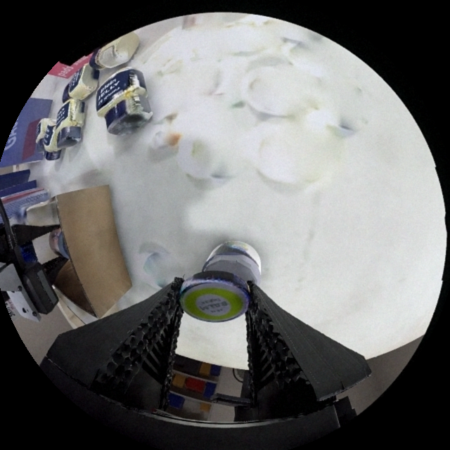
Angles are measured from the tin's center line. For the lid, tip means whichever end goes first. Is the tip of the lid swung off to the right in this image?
No.
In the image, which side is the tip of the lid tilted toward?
Left
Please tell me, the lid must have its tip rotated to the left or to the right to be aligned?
To the right.
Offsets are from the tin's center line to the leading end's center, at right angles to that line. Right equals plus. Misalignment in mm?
-5.7 mm
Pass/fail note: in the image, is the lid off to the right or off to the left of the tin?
Off to the left
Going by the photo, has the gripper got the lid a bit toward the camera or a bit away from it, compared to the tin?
A bit away from the camera, 3.5 mm.
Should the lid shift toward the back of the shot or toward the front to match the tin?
Toward the front
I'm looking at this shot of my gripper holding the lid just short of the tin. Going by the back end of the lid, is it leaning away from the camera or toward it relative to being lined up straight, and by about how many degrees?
Away from the camera, 4°
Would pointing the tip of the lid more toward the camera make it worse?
Yes
